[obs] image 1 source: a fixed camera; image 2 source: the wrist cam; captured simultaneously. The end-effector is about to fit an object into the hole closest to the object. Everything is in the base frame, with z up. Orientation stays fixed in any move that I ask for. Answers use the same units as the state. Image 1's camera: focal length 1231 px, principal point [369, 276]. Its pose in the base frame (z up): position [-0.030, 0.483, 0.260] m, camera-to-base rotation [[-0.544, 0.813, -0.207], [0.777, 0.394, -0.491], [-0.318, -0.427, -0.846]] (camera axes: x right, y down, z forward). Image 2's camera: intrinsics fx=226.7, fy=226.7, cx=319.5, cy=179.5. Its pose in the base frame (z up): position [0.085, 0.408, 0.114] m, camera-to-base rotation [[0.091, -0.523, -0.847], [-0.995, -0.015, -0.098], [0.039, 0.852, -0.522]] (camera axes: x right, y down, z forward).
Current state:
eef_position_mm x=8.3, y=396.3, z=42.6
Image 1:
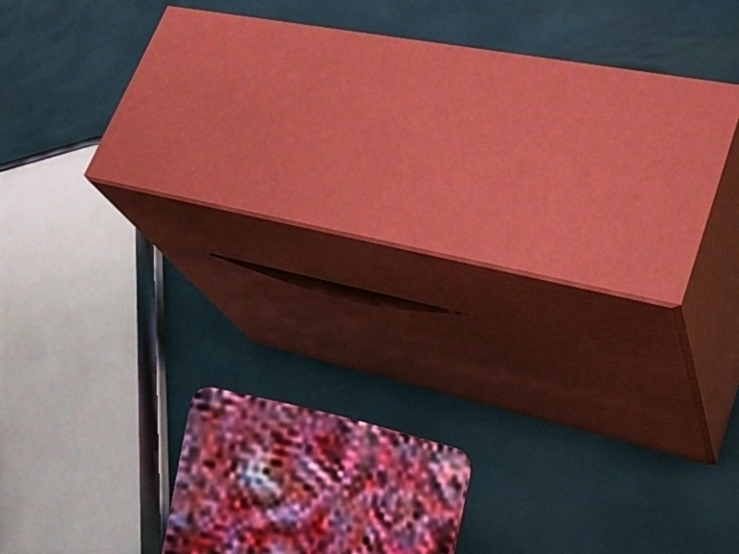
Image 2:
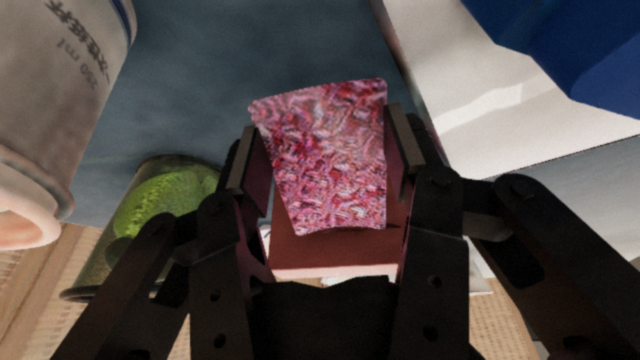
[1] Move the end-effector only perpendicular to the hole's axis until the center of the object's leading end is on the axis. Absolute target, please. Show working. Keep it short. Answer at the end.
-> Now at x=8.3, y=396.3, z=42.6
Move by x=3.3, y=-14.3, z=-11.6
x: 8.3 + 3.3 = 11.6
y: 396.3 - 14.3 = 382.0
z: 42.6 - 11.6 = 31.0
Final answer: x=11.6, y=382.0, z=31.0

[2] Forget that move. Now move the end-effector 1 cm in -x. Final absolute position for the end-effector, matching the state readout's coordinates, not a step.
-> x=-1.7, y=396.3, z=42.6
